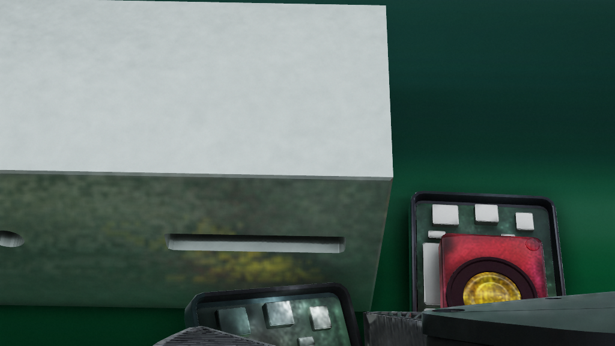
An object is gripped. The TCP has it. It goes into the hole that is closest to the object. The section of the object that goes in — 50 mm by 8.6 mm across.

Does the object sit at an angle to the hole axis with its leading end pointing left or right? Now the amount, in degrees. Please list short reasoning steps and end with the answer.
Leading end at (266, 291)
10 mm back along its center line: (273, 324)
If it were straight, that would be at (264, 323)
The difference has a component of 8.9 px right
At about 3.54 px/mm, that's 8.9 / 3.54 = 2.5 mm
Its tail end leans asin(2.5 / 10) = 14° that way, so its leading end points left
So: left, 14°
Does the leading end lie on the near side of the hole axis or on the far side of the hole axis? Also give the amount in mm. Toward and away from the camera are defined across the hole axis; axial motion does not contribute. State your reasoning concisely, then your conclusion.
Leading end at (266, 291), hole at (255, 243)
Gap along the axis ≈ 10.3 mm
Pushed straight in, it lands at (267, 259)
Its miss has a component of 15.7 px to the far side
Scale that way ≈ 1.61 px/mm
Offset = 15.7 / 1.61 = 9.8 mm
So: far side, 9.8 mm
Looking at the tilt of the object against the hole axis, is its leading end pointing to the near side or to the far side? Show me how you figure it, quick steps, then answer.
Leading end at (266, 291)
10 mm back along its center line: (273, 324)
If it were straight, that would be at (264, 323)
The difference has a component of 1.4 px to the far side
At about 1.41 px/mm, that's 1.4 / 1.41 = 1.0 mm
Its tail end leans asin(1.0 / 10) = 6° that way, so its leading end points to the near side
So: near side
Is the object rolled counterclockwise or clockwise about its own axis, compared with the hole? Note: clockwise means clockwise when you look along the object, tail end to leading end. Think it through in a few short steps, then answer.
Across its leading end, its midline runs from (188, 297) to (337, 286)
Matched to the hole, that would run from (185, 309) to (345, 274)
So it's rolled about 22° clockwise
So: clockwise
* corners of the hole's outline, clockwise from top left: (163, 233), (346, 236), (344, 253), (167, 249)
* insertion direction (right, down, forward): [0.02, -0.84, 0.54]
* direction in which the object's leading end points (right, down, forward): [-0.23, -0.88, 0.43]
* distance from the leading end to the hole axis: 10.4 mm
